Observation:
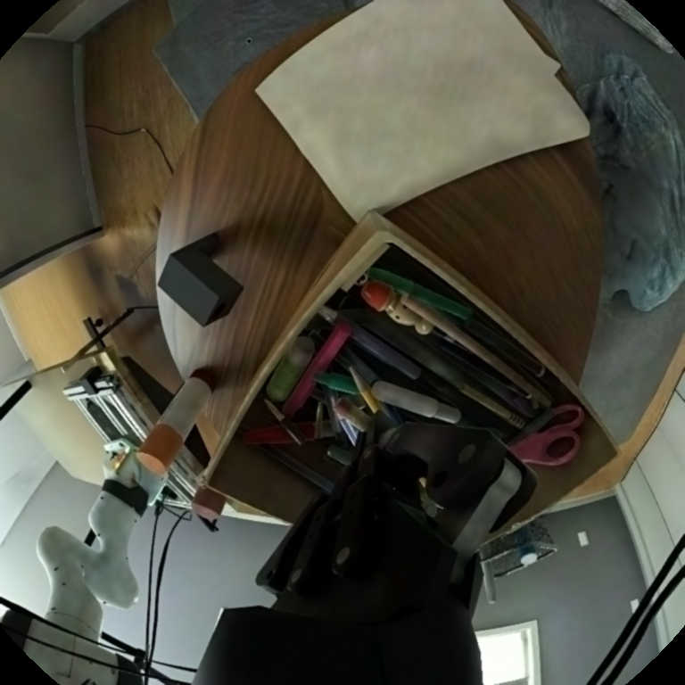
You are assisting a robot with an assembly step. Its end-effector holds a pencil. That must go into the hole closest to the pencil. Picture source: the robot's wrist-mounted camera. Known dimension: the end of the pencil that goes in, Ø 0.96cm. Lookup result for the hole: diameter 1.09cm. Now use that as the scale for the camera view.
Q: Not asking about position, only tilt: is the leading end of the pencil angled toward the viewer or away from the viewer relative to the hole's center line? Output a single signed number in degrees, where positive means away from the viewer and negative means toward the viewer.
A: -2
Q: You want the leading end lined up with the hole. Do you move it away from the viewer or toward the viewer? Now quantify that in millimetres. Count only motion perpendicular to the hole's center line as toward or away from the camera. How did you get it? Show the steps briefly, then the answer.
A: Leading end at [337, 402], hole at [219, 310]
Gap along the axis ≈ 83.6 mm
Pushed straight in, it lands at [218, 306]
Its miss has a component of 3.2 px toward the viewer
Scale that way ≈ 0.55 px/mm
Offset = 3.2 / 0.55 = 5.8 mm
So: Away, 5.8 mm
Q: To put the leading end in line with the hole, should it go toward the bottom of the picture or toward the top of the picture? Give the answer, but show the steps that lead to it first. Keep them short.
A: Leading end at [337, 402], hole at [219, 310]
Gap along the axis ≈ 83.6 mm
Pushed straight in, it lands at [218, 306]
Its miss has a component of 2.8 px toward the top of the picture
Scale that way ≈ 1.79 px/mm
Offset = 2.8 / 1.79 = 1.6 mm
So: Down
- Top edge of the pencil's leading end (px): [342, 396]
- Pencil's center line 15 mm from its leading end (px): [358, 418]
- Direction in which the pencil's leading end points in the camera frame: [-0.78, -0.62, -0.09]
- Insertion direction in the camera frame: [-0.78, -0.62, -0.06]
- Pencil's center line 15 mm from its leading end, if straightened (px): [358, 419]
